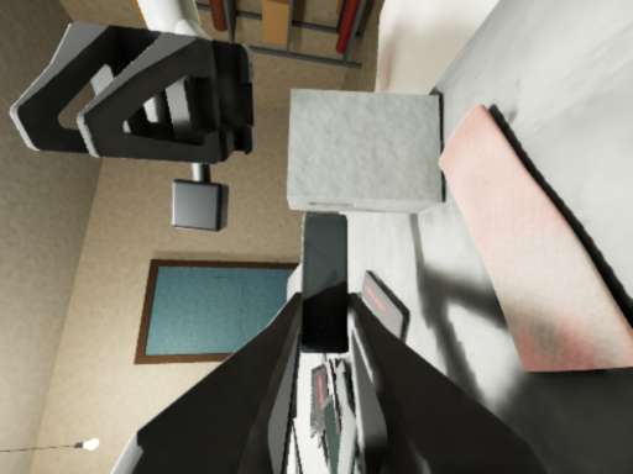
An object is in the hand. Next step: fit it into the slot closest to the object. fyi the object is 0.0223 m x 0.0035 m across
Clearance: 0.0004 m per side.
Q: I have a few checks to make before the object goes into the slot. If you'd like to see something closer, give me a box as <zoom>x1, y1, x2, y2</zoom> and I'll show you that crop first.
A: <zoom>230, 130, 450, 350</zoom>
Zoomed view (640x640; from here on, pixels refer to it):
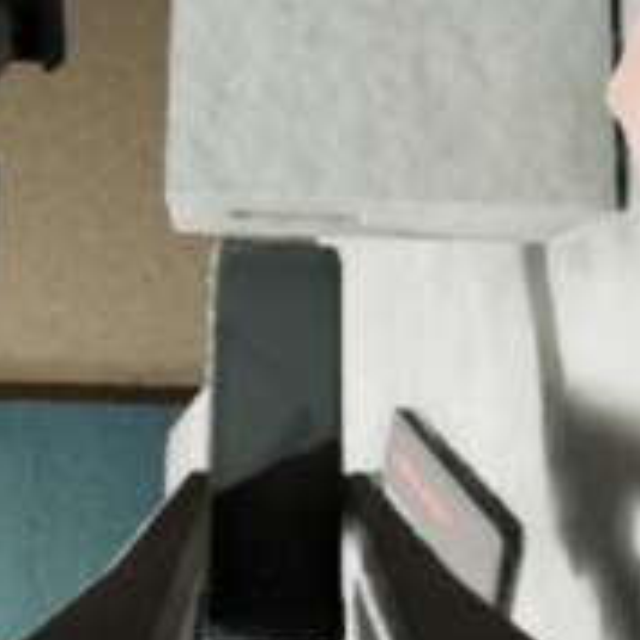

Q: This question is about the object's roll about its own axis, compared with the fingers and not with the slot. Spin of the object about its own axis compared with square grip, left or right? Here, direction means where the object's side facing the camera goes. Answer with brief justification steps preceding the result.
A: Across its leading end, its midline runs from [215, 240] to [338, 246]
Square in the fingers, that would run from [215, 242] to [339, 244]
So it's rolled about 6° right
=> Right

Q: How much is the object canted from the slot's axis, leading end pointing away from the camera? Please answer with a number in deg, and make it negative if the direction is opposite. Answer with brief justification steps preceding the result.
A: If it were straight, the object would be seen about 78° from end-on
It's seen about 68° from end-on
Its back end leans 78 - 68 = 10° toward the camera, so its leading end points away from the camera
=> +10

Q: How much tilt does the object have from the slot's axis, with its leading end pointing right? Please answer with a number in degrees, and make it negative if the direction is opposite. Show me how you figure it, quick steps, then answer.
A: Leading end at [277, 243]
50 mm back along its center line: [272, 541]
If it were straight, that would be at [271, 536]
The difference has a component of 2.4 px right
At about 6.21 px/mm, that's 2.4 / 6.21 = 0.4 mm
Its back end leans asin(0.4 / 50) = 0° that way
=> 0

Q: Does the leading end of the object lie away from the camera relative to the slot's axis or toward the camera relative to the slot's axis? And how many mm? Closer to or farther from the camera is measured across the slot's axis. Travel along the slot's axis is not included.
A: Hard to tell from this view: somewhere between 4.0 mm toward and 8.0 mm away. I'd look again from closer, or from another side.
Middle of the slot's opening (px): [298, 216]
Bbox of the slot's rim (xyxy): [230, 211, 366, 221]
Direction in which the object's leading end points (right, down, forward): [0.02, -0.96, 0.29]
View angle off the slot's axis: 76°
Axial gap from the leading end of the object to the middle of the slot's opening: 4.2 mm
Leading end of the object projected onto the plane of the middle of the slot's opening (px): [277, 220]
